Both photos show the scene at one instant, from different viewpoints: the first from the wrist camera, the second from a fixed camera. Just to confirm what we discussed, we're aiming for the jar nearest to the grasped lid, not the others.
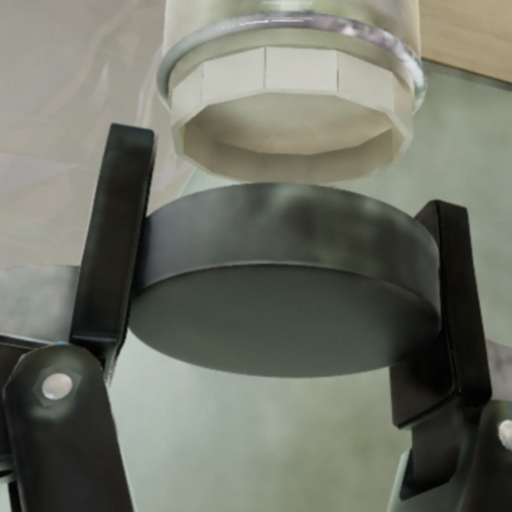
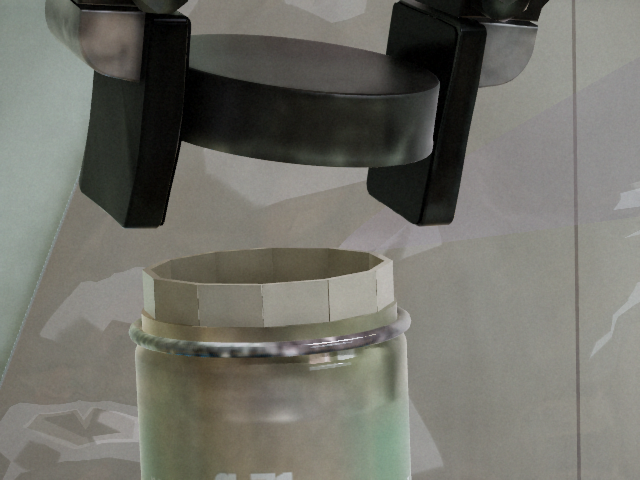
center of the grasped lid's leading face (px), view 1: (286, 262)
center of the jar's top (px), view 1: (291, 146)
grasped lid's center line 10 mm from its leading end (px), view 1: (283, 318)
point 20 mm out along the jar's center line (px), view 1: (290, 251)
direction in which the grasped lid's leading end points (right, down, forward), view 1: [0.02, -0.89, 0.46]
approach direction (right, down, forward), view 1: [0.00, -0.96, 0.28]
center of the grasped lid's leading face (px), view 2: (289, 132)
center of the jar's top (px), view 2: (267, 265)
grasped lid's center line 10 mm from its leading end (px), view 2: (295, 76)
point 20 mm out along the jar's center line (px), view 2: (262, 152)
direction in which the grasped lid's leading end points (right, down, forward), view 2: [-0.12, 0.96, 0.25]
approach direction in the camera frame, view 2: [0.04, 0.99, 0.14]
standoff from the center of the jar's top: 0.024 m
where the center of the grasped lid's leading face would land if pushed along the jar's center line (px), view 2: (294, 266)
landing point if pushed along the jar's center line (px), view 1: (287, 131)
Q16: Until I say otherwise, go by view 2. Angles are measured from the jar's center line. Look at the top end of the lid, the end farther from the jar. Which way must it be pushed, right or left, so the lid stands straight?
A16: Left
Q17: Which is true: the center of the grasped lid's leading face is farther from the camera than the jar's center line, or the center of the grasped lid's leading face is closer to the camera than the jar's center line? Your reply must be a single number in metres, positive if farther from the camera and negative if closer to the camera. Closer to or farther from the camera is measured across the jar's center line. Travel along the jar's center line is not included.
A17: -0.004
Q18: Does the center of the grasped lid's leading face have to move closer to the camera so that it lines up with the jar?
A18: no
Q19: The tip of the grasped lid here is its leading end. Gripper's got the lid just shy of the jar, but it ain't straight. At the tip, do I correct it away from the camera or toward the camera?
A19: Toward
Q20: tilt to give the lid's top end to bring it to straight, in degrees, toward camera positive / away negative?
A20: -6°
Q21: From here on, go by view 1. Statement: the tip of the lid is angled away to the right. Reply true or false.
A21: true
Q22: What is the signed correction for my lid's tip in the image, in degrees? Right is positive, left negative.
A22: -2°
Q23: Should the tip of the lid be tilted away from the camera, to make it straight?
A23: No
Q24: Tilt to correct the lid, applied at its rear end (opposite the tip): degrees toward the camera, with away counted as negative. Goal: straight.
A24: -11°
